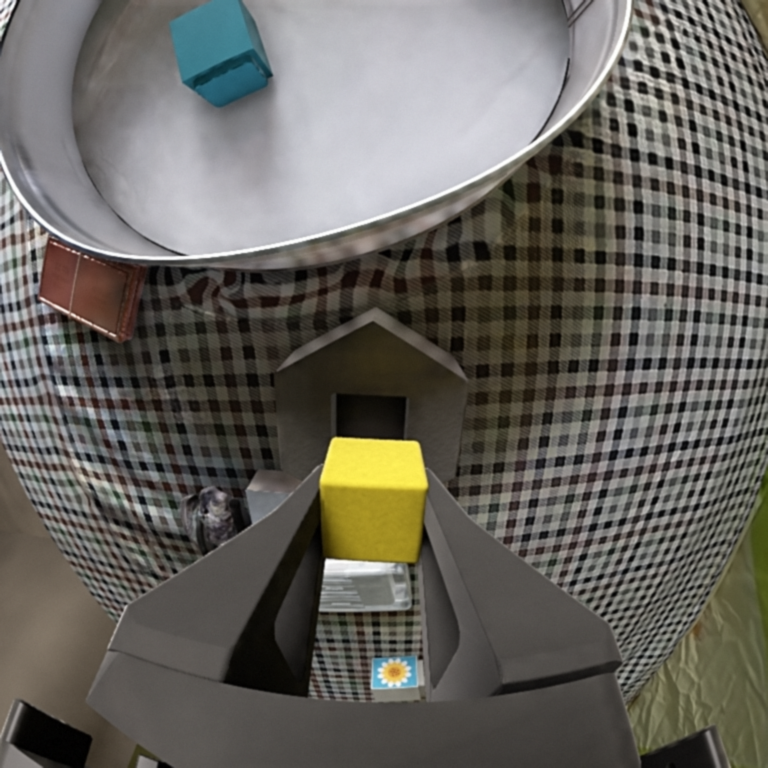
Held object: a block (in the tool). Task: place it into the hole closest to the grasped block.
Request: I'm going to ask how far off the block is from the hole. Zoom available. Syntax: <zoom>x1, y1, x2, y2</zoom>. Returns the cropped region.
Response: <zoom>260, 320, 490, 550</zoom>
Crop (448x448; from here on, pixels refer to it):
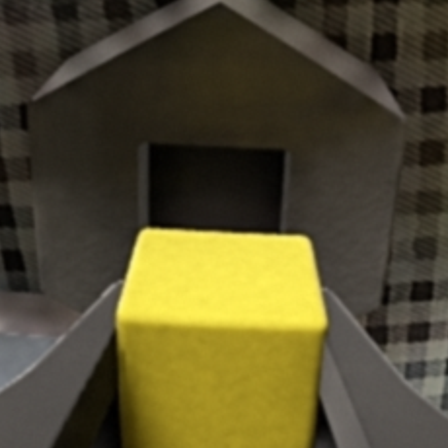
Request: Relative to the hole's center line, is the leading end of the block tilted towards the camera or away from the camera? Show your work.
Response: Leading end at (222, 303)
20 mm back along its center line: (218, 373)
If it were straight, that would be at (217, 379)
The difference has a component of 6.2 px towards the camera
At about 5.35 px/mm, that's 6.2 / 5.35 = 1.2 mm
Its back end leans asin(1.2 / 20) = 3° that way, so its leading end points away from the camera
Answer: Away
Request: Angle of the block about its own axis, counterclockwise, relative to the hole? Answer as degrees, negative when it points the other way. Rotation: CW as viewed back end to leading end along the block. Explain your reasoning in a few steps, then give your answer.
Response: Across its leading end, its midline runs from (140, 299) to (304, 307)
Matched to the hole, that would run from (140, 299) to (304, 306)
So it's rolled about 0°
Answer: 0
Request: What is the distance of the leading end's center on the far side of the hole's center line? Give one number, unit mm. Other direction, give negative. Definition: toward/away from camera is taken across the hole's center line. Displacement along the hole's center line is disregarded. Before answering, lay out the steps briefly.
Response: Leading end at (222, 303), hole at (212, 214)
Gap along the axis ≈ 32.7 mm
Pushed straight in, it lands at (227, 216)
Its miss has a component of 0.0 px away from the camera
Scale that way ≈ 4.34 px/mm
Offset = 0.0 / 4.34 = 0.0 mm
Answer: 0.0
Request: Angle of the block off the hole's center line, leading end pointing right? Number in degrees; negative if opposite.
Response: 0
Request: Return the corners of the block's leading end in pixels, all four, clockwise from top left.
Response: (139, 225), (311, 233), (297, 373), (141, 365)
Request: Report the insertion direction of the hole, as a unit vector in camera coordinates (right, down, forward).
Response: [0.01, -0.33, 0.94]
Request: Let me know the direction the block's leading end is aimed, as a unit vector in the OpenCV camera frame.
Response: [0.01, -0.28, 0.96]
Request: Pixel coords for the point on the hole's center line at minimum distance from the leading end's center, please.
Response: (203, 302)
